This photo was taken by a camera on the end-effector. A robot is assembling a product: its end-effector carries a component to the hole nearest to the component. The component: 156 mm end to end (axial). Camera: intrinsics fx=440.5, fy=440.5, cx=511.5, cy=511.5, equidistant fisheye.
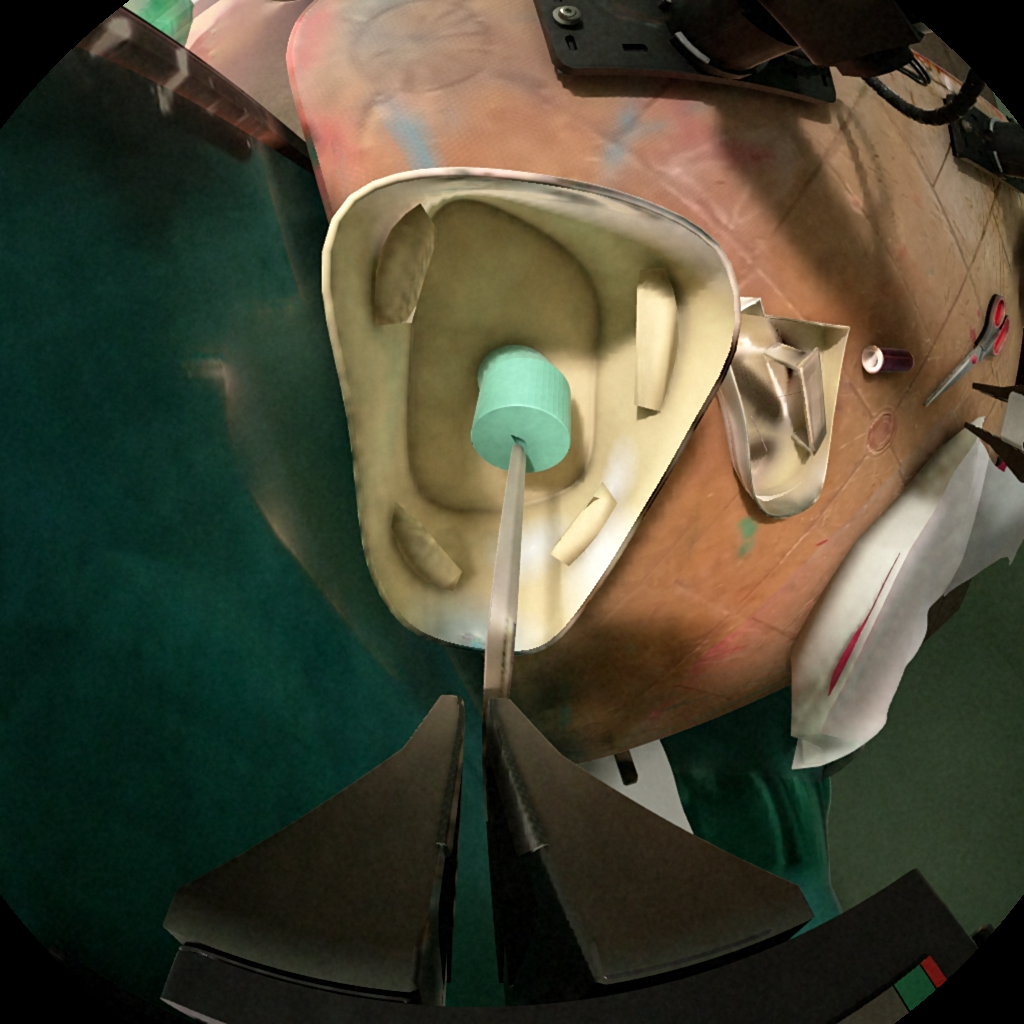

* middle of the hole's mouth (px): (520, 442)
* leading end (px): (520, 446)
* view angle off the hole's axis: 48°
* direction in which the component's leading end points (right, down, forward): [0.06, -0.62, 0.78]
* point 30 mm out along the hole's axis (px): (514, 495)
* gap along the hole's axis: 1.2 mm
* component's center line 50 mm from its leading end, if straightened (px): (509, 542)
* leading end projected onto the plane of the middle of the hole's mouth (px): (520, 444)
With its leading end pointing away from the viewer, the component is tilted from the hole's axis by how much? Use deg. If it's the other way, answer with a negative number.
18
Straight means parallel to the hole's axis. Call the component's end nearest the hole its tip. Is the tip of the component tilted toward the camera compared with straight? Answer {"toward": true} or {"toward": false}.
{"toward": false}
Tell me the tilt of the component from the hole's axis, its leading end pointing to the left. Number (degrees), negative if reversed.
1
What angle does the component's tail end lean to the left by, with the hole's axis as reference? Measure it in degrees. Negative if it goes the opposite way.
-1
